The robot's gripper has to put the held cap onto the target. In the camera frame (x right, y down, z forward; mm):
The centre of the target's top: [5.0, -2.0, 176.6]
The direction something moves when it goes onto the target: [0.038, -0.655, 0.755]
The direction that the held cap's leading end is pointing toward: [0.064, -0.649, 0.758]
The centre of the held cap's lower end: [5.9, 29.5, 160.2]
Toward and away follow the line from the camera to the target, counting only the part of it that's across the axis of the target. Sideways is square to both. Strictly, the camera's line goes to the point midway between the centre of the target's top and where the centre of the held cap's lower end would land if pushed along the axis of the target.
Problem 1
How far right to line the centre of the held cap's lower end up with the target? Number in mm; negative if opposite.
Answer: -2
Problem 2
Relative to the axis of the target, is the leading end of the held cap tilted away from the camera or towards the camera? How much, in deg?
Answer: 0°
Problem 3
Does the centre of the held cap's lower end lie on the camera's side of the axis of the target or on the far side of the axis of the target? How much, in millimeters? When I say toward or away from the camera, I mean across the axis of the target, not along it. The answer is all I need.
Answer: Far side, 13 mm
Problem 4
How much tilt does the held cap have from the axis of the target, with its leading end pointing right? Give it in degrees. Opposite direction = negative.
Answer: +1
